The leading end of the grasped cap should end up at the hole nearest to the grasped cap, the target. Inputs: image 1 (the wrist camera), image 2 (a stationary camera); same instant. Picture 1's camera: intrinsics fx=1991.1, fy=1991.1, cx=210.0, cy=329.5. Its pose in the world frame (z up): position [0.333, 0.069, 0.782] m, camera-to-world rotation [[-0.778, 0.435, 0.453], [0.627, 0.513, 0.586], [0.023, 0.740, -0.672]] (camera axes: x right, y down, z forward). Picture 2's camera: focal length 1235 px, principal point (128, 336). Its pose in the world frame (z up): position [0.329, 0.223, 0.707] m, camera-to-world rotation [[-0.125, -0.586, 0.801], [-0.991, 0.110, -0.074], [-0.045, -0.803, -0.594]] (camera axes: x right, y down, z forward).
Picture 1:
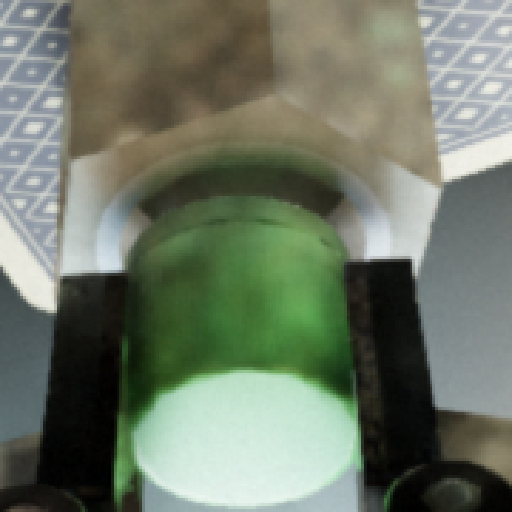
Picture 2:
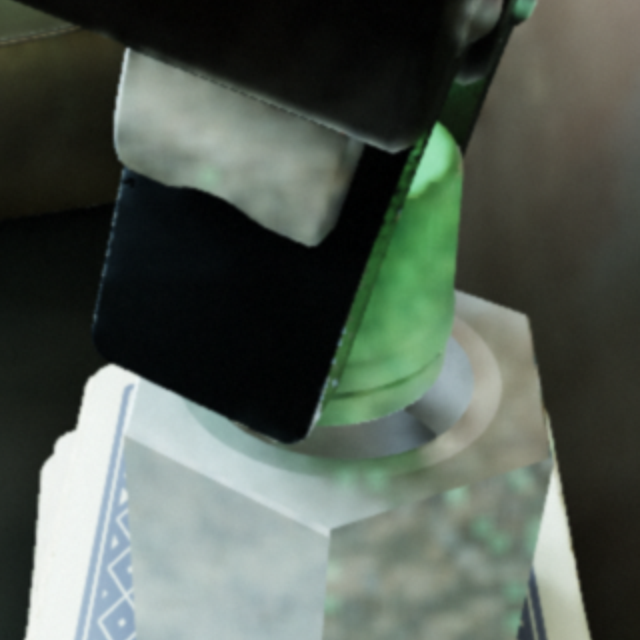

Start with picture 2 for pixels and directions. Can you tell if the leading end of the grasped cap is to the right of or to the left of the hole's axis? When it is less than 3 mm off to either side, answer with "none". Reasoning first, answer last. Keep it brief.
Leading end at (316, 348), hole at (336, 369)
Gap along the axis ≈ 1.3 mm
Pushed straight in, it lands at (316, 358)
Its miss has a component of 20.7 px left
Scale that way ≈ 10.09 px/mm
Offset = 20.7 / 10.09 = 2.1 mm
Answer: none

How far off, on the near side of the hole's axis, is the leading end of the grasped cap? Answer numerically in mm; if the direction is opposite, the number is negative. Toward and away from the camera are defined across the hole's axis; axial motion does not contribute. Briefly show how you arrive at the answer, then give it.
Picture 2: leading end at (316, 348), hole at (336, 369)
Picture 1: leading end at (237, 274), hole at (243, 250)
Let g be the gap along the axis, d the offset away from picture 2's camera, and s the offset to the right in picture 2
s ≈ -2.1 mm
In picture 2 it looks 1.9 mm out along the axis: 0.79 g + 0.61 d + 0.01 s = 1.9
In picture 1 it looks -0.7 mm across the axis (right is positive): -0.94 d - 0.33 s = -0.7
Solving: g = 1.3 mm, d = 1.5 mm
Answer: -1.5

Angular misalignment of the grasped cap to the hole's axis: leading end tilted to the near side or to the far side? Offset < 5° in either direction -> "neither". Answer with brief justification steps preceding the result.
If it were straight, the grasped cap would be seen about 53° from end-on
It's seen about 54° from end-on
Its back end leans 54 - 53 = 1° to the far side, so its leading end points to the near side
Answer: neither
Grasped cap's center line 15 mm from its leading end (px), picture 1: (242, 382)
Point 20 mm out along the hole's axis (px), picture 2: (348, 194)
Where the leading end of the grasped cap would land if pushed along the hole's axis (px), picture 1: (237, 266)
